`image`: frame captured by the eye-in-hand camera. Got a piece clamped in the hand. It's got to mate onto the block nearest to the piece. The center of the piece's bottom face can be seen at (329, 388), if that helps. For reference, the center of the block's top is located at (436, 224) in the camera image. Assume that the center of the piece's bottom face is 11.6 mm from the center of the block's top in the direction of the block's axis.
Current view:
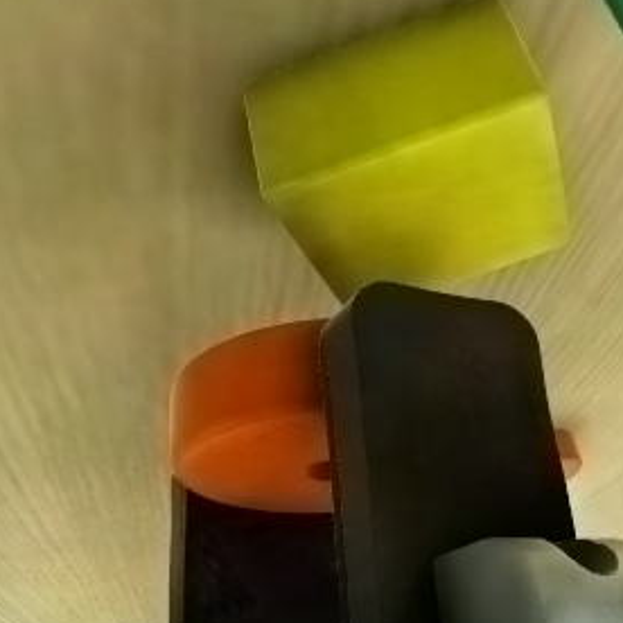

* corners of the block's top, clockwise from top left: (258, 198), (549, 92), (573, 244), (350, 322)
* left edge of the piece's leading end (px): (179, 406)
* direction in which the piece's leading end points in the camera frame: [-0.07, -0.82, 0.57]
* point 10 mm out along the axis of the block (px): (460, 299)
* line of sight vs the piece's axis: 66°
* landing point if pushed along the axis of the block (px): (311, 304)
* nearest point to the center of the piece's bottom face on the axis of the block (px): (464, 312)

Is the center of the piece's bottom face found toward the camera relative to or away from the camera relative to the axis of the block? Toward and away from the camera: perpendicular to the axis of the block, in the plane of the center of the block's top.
away

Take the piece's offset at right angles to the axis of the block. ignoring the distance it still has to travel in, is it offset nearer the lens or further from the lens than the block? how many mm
further from the lens, 10.4 mm

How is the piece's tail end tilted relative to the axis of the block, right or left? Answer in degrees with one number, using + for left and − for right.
8

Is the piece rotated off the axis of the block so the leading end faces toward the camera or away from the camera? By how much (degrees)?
away, 1°
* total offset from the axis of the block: 19.7 mm
